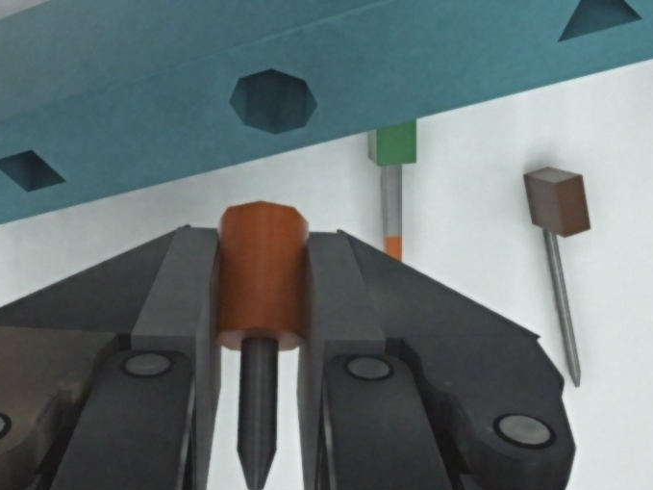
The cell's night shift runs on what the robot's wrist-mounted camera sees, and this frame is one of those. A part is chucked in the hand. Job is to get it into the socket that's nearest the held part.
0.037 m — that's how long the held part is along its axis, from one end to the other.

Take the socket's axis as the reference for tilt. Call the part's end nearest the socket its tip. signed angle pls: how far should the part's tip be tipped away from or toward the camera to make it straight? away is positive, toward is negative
+10°
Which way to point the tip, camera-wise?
Away from the camera.
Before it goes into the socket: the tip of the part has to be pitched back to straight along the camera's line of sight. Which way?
Away from the lens
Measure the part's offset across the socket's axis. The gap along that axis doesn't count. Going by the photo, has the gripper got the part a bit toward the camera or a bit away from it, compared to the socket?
A bit toward the camera, 5.3 mm.
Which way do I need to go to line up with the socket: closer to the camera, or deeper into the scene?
Deeper into the scene.
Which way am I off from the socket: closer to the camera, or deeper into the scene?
Closer to the camera.
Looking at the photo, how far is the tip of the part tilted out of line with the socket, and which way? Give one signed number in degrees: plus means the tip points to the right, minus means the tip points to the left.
-3°
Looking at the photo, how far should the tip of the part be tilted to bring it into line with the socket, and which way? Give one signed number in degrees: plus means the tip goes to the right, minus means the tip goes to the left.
3°
